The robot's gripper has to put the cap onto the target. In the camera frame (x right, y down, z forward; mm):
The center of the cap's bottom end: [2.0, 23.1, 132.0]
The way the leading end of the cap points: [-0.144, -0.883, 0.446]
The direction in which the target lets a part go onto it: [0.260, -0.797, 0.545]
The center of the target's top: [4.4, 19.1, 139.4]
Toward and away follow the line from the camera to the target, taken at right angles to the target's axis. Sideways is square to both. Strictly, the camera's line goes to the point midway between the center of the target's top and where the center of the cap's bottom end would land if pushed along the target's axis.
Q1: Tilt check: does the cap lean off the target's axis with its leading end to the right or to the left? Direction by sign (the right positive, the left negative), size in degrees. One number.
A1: -23.9
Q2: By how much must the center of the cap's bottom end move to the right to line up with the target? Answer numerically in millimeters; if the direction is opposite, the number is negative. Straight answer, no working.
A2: 0.7
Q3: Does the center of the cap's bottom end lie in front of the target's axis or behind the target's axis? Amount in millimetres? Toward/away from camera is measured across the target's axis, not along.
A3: in front, 3.8 mm
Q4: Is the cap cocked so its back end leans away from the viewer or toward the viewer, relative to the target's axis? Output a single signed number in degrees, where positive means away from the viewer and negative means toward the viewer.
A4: 5.7
